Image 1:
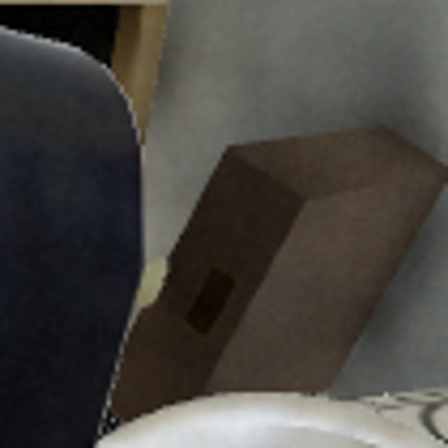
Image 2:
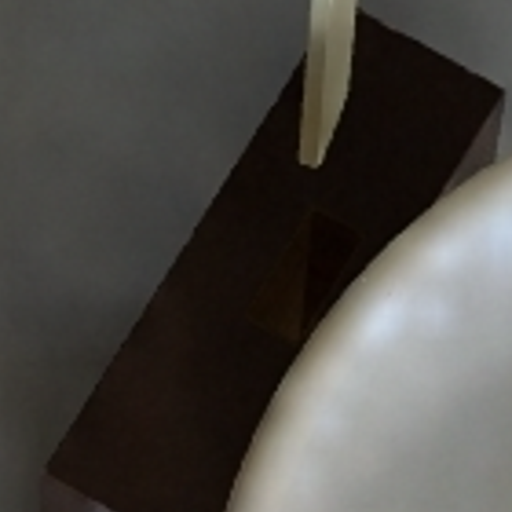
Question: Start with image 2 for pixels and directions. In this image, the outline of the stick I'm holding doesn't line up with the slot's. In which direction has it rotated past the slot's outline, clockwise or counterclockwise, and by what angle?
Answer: Counterclockwise, 10°.
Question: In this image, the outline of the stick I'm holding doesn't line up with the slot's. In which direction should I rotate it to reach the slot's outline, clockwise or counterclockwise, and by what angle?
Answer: Clockwise, 10°.
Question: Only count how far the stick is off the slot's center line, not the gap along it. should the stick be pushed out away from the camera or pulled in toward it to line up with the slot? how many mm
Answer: pulled in toward the camera, 5.2 mm
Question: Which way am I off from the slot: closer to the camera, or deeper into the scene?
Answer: Deeper into the scene.
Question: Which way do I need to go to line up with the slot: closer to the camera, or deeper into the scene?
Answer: Closer to the camera.
